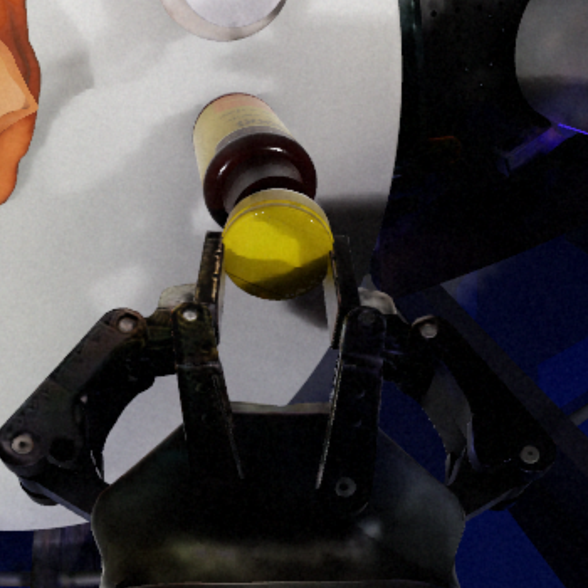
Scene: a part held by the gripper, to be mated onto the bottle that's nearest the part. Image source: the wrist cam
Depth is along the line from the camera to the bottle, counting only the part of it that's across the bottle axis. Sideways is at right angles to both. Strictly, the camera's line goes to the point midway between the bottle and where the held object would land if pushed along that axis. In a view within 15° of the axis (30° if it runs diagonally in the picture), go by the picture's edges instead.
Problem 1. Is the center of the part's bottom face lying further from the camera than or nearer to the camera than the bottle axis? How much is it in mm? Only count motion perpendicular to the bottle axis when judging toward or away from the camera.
further, 5.0 mm
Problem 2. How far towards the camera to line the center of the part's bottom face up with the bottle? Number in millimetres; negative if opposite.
5.0
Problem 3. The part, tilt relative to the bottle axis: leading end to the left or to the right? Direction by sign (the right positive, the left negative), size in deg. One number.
13.0
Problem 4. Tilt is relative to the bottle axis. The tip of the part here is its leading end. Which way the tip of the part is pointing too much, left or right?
It points too much to the right.
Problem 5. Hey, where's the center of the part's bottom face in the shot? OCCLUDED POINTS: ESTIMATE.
(277, 236)
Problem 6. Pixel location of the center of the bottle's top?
(273, 214)
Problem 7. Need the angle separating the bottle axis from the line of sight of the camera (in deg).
29.8°
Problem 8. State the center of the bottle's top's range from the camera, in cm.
19.7 cm
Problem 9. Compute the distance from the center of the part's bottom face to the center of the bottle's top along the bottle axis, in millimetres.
7.5 mm
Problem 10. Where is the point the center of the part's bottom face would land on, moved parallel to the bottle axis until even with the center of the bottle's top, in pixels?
(273, 227)
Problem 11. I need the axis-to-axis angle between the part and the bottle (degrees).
13.9°
